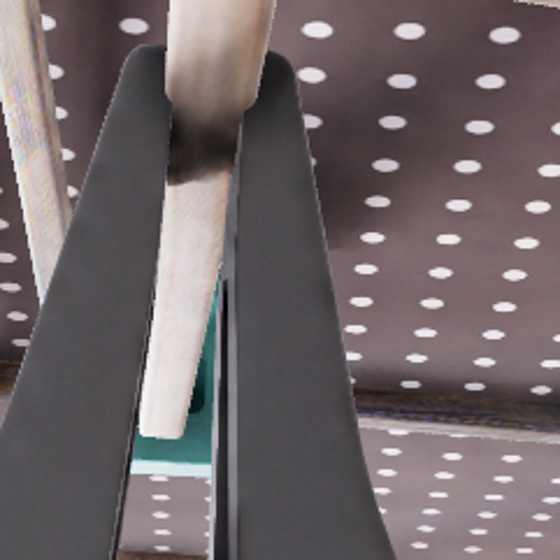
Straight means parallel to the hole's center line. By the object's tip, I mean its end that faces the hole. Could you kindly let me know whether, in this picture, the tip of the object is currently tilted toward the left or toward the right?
The tip is tilted toward the left.

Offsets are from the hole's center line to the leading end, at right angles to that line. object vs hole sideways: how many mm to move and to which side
1.3 mm, right

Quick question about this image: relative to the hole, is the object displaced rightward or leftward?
It's displaced leftward.

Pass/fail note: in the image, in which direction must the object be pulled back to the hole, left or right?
Right

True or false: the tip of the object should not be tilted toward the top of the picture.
False

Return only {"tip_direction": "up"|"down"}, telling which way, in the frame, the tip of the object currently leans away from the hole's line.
{"tip_direction": "down"}

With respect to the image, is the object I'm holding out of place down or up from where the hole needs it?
down

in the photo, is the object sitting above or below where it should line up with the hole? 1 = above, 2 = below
2
